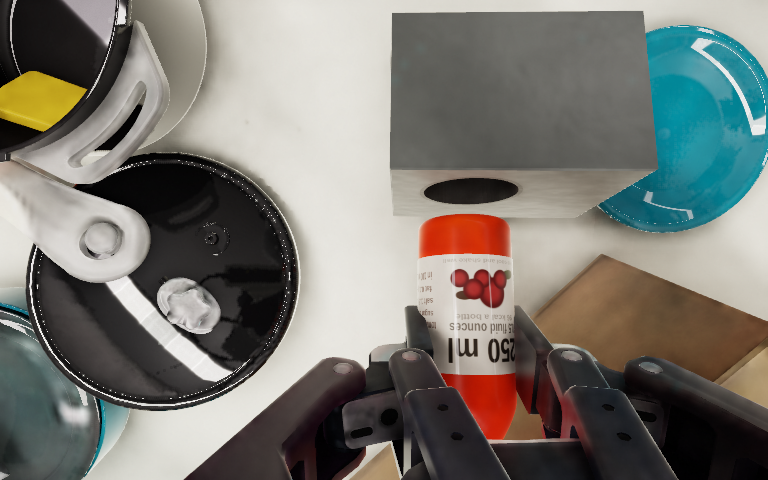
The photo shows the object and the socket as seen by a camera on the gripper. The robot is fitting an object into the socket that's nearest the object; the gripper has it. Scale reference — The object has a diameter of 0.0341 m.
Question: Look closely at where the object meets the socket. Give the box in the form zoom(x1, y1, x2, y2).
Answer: zoom(300, 80, 700, 480)
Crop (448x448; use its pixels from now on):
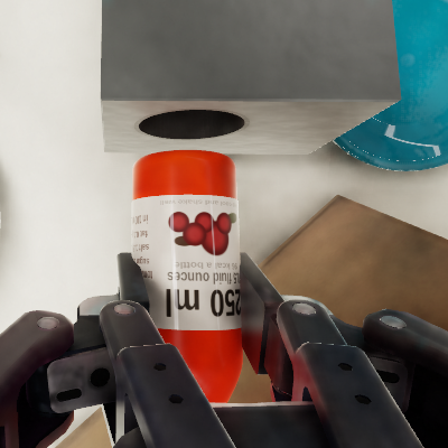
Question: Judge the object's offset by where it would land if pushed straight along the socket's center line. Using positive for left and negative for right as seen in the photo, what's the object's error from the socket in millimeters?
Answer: +2.6 mm
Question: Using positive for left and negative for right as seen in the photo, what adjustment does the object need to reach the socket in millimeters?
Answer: -2.6 mm
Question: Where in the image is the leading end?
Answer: [183, 158]
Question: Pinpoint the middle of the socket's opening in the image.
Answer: [190, 126]
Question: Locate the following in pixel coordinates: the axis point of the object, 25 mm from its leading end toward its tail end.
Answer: [184, 234]
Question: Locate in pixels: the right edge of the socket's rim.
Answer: [244, 124]
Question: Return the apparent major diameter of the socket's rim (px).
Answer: 106
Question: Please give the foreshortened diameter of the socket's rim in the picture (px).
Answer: 29
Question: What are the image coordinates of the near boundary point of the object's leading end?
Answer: [182, 147]
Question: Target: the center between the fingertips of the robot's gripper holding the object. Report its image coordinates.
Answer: [180, 279]
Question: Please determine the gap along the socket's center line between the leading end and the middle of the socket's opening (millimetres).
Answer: 11.2
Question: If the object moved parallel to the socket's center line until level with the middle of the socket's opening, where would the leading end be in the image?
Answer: [182, 126]
